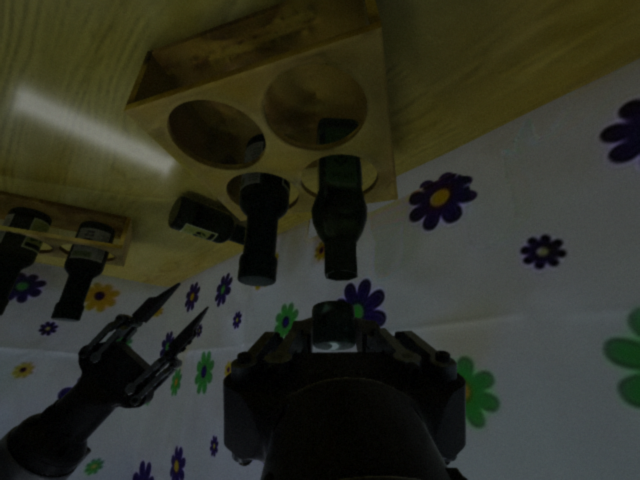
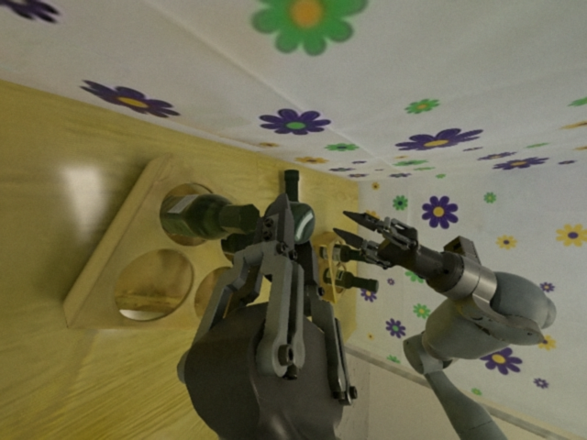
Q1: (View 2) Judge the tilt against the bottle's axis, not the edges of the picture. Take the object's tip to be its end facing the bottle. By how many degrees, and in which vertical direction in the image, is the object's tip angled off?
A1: 5° up
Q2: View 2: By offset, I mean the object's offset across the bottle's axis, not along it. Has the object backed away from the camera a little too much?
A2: Yes
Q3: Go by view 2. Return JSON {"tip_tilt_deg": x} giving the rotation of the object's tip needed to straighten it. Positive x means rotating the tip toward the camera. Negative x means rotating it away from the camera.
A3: {"tip_tilt_deg": 4}
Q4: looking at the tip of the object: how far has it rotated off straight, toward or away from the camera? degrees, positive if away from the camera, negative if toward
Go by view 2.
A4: +4°
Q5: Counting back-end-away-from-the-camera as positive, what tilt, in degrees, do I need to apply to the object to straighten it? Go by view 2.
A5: 4 degrees
